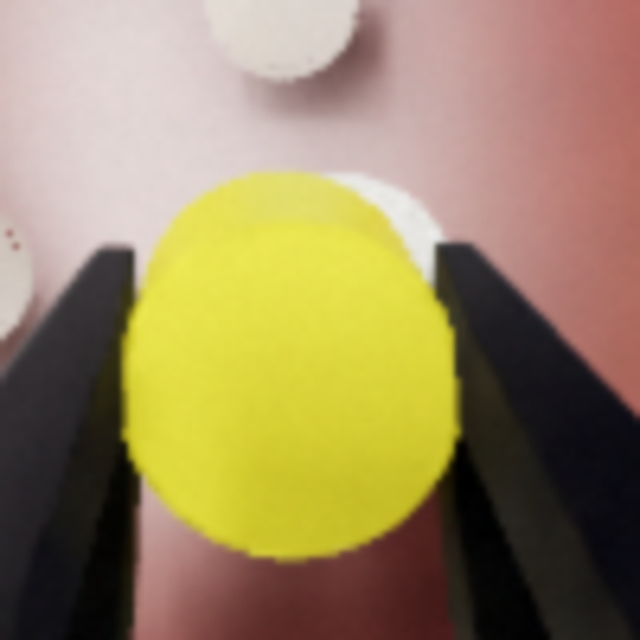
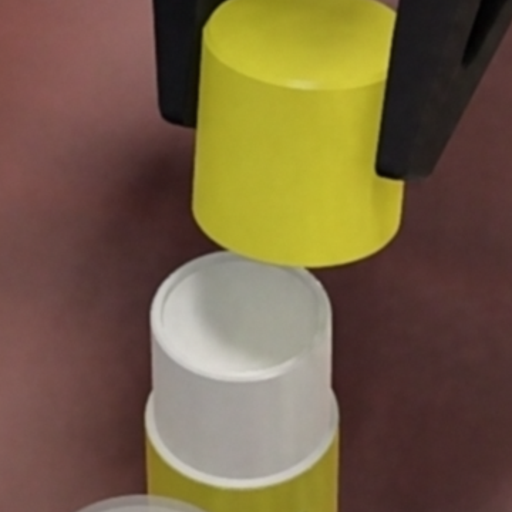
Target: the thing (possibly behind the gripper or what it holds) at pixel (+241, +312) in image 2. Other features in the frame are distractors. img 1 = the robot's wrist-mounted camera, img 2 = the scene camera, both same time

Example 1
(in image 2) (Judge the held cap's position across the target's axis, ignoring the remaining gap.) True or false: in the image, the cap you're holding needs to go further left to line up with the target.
True

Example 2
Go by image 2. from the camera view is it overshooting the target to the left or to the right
to the right

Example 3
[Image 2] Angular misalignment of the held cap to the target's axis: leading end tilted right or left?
Left

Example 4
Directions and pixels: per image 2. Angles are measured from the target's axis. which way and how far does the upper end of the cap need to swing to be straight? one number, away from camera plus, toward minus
-14°

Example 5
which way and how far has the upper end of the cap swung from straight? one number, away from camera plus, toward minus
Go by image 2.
+14°
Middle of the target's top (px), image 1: (344, 284)
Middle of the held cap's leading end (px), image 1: (281, 309)
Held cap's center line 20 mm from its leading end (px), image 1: (288, 374)
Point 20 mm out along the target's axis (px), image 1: (351, 279)
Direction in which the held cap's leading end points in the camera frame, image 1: [0.04, -0.08, 1.00]
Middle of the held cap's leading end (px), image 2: (296, 212)
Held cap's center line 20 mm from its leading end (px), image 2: (307, 67)
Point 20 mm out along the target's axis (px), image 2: (240, 198)
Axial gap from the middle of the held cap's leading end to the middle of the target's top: 17 mm
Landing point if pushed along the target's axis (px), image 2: (295, 311)
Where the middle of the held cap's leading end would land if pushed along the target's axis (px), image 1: (283, 310)
